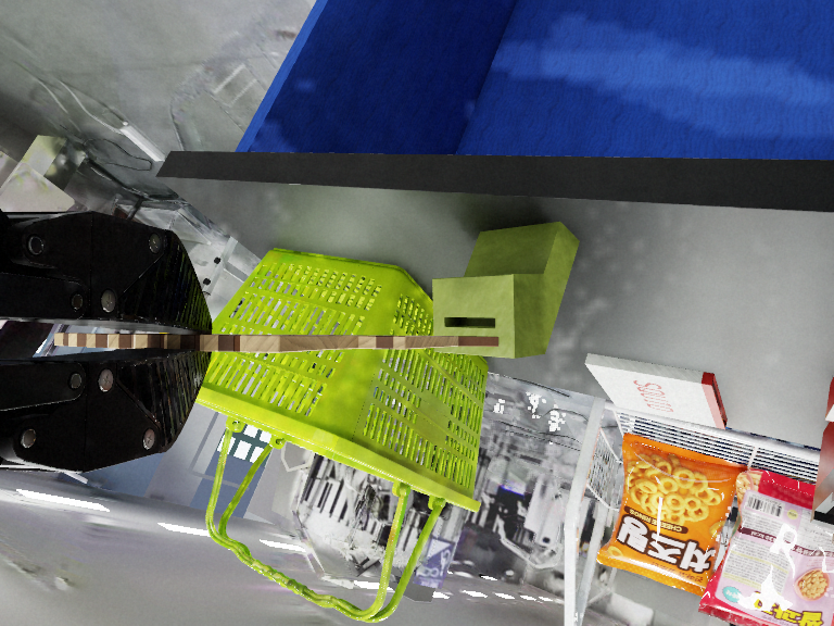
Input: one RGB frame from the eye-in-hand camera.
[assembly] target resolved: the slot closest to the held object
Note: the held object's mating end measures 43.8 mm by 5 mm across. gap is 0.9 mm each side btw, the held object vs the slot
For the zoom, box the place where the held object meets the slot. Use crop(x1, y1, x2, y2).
crop(90, 160, 530, 600)
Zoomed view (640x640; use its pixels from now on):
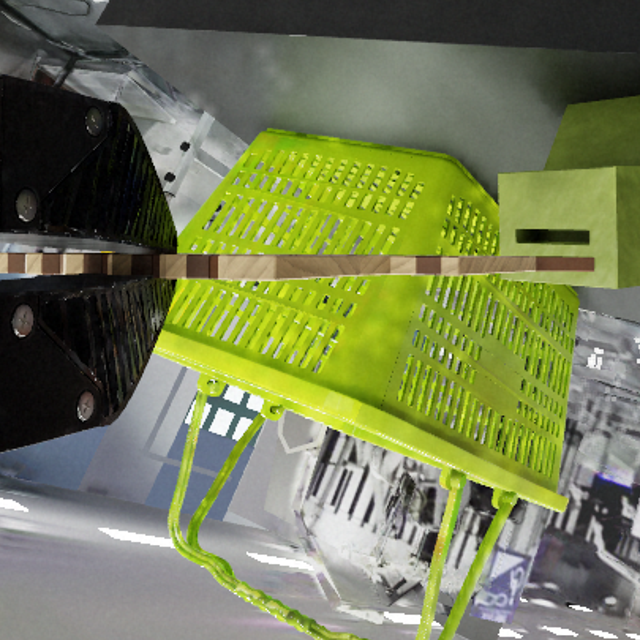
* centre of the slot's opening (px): (551, 236)
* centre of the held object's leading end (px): (502, 261)
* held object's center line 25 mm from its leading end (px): (469, 261)
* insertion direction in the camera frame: [0.75, -0.04, 0.66]
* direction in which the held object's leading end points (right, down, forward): [0.55, 0.04, 0.84]
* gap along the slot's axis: 2.85 cm
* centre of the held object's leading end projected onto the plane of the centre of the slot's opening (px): (548, 257)
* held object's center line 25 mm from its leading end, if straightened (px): (457, 266)
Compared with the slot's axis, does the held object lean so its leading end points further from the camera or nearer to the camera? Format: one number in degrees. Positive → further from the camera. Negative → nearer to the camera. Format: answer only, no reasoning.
15.7
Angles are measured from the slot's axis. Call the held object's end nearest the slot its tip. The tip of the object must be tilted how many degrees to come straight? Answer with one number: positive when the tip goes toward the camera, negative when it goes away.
+15.7°
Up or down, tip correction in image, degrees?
Up 3.0°
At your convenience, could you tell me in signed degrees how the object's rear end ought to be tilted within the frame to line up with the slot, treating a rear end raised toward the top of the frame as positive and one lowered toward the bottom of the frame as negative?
-3.0°
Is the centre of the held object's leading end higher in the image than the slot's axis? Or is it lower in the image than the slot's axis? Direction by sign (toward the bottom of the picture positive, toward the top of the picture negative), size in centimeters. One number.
0.90
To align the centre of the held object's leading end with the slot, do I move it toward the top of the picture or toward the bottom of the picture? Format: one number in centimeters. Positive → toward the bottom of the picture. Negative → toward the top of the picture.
-0.90
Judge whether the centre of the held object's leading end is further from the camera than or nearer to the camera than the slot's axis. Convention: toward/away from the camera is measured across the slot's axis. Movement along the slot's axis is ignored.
further
